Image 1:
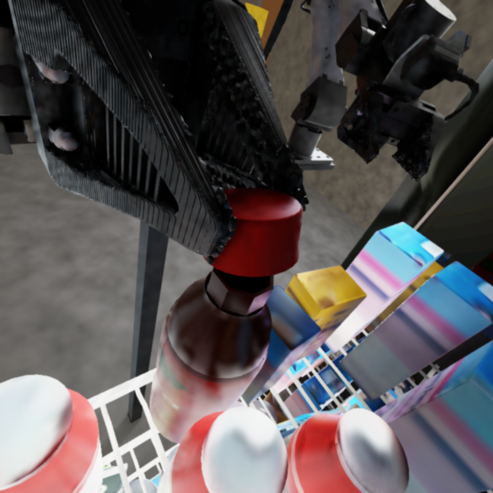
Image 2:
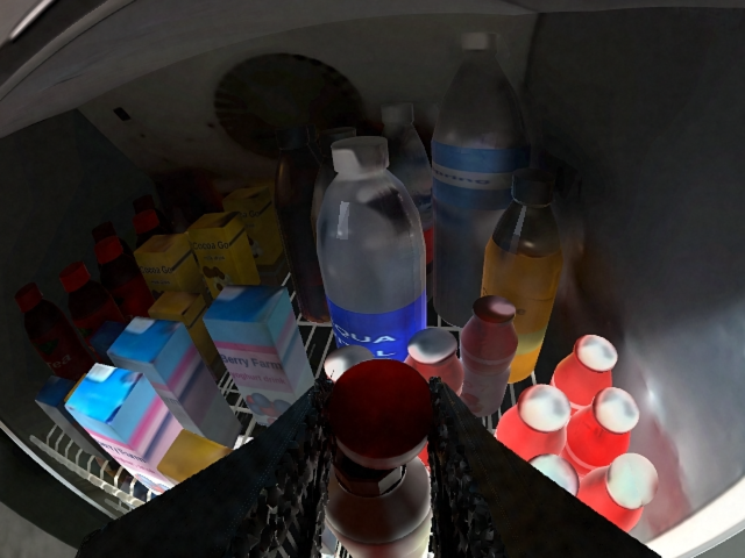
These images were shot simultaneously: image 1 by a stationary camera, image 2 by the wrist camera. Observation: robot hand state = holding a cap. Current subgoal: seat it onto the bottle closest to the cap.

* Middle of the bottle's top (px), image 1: (245, 271)
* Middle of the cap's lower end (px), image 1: (250, 248)
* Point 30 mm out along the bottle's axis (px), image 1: (274, 205)
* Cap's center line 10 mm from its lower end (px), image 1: (252, 220)
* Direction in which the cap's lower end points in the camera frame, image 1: [-0.04, 0.88, 0.48]
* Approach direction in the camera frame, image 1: [-0.30, 0.73, 0.61]
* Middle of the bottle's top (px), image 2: (366, 451)
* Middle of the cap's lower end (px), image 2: (382, 420)
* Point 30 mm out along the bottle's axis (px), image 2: (354, 400)
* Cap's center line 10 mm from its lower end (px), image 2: (381, 411)
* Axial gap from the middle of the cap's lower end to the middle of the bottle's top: 15.9 mm
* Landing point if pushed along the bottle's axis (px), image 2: (385, 444)
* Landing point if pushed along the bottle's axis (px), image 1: (237, 281)
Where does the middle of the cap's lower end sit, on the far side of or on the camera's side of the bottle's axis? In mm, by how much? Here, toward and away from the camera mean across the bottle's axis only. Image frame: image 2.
1.2 mm to the far side
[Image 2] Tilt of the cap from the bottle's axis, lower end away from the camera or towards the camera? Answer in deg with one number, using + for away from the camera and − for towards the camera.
+19
